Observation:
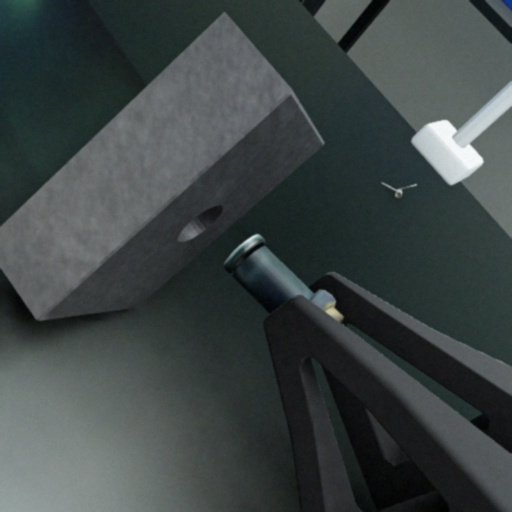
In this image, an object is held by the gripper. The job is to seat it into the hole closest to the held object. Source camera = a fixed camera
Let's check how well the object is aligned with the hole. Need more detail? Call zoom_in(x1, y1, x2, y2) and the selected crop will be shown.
zoom_in(140, 170, 330, 360)
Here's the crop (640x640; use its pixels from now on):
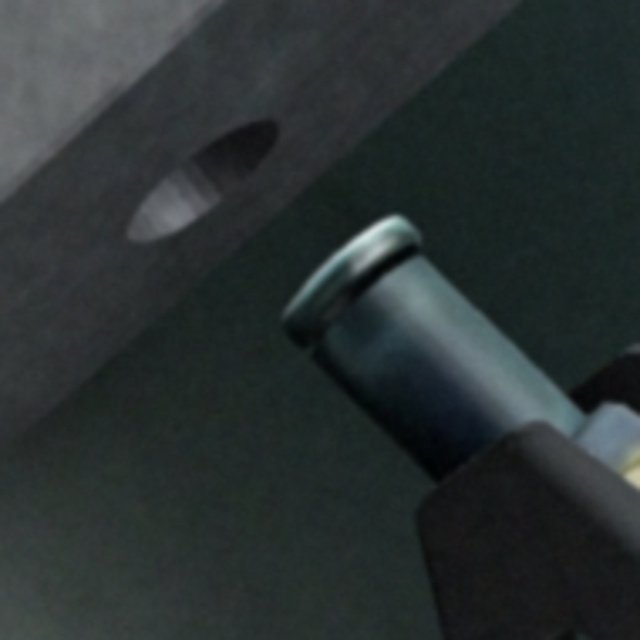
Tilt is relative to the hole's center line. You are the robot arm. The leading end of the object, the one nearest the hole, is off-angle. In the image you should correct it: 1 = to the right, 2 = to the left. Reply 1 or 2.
1
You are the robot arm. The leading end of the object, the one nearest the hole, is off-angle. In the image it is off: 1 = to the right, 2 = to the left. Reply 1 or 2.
2
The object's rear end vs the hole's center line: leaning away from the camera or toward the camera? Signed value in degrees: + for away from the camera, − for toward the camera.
0
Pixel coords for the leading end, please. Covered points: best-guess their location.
(341, 272)
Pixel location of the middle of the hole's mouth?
(204, 181)
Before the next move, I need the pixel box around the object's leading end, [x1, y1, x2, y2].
[278, 213, 402, 329]
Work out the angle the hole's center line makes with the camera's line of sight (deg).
74
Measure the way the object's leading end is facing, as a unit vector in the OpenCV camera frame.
[-0.67, -0.72, 0.18]
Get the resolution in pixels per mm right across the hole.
11.7
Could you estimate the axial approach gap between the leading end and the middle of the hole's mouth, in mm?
13.1
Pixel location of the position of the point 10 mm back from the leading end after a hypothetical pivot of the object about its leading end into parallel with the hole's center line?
(412, 362)
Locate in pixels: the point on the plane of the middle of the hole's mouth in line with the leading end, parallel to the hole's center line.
(249, 156)
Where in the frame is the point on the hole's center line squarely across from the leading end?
(296, 299)
